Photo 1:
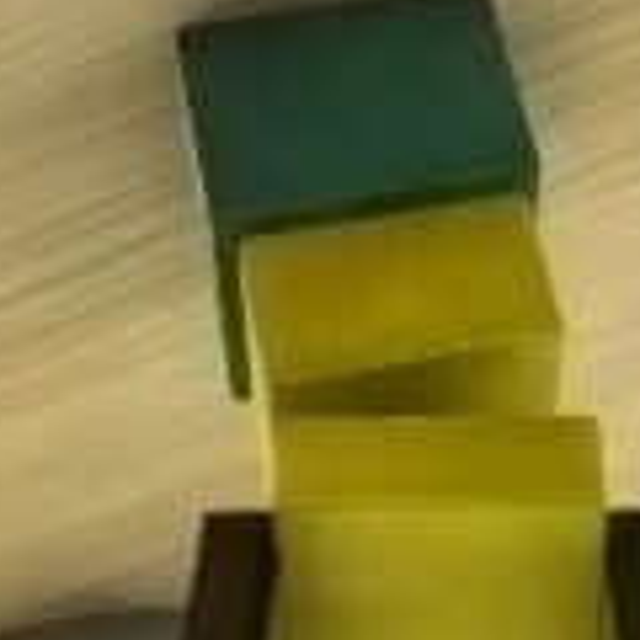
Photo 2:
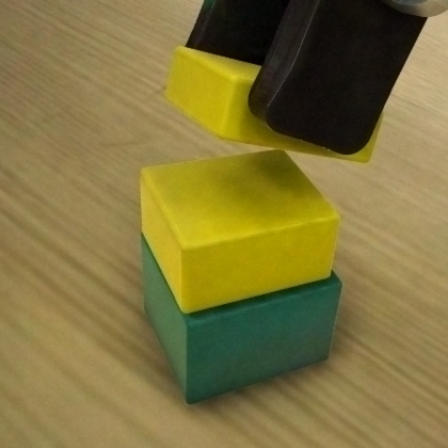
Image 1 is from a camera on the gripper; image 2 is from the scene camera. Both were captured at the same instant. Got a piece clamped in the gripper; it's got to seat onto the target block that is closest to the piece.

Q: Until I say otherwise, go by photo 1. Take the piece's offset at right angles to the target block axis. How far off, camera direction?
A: 5.0 mm too close to the camera.
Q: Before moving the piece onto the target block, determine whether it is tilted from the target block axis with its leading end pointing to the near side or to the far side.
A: Far side
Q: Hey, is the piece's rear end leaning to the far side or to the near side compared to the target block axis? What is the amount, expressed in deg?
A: 18 degrees to the near side
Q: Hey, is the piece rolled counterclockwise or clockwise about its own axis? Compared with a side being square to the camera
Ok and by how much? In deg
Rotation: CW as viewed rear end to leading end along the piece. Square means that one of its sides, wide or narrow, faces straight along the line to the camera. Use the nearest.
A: 1 degree counterclockwise
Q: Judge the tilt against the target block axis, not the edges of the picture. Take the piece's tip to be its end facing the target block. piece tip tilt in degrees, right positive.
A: 10
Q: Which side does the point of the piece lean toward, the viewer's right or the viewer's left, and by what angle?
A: The viewer's right, 10°
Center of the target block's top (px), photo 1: x=418, y=448
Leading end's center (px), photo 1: x=442, y=538
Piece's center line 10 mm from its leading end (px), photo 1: x=441, y=623
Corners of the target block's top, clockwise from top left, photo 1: x=265, y=389, x=571, y=333, x=550, y=498, x=279, y=552
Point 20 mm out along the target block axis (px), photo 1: x=463, y=638
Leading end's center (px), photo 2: x=266, y=132
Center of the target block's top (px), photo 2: x=239, y=190
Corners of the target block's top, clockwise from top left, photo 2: x=137, y=166, x=283, y=145, x=343, y=215, x=182, y=247
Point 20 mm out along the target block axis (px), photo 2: x=245, y=99
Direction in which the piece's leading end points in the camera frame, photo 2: [-0.29, 0.92, 0.26]
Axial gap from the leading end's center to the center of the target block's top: 12.2 mm
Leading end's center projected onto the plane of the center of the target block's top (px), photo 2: x=261, y=185
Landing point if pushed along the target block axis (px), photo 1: x=414, y=423
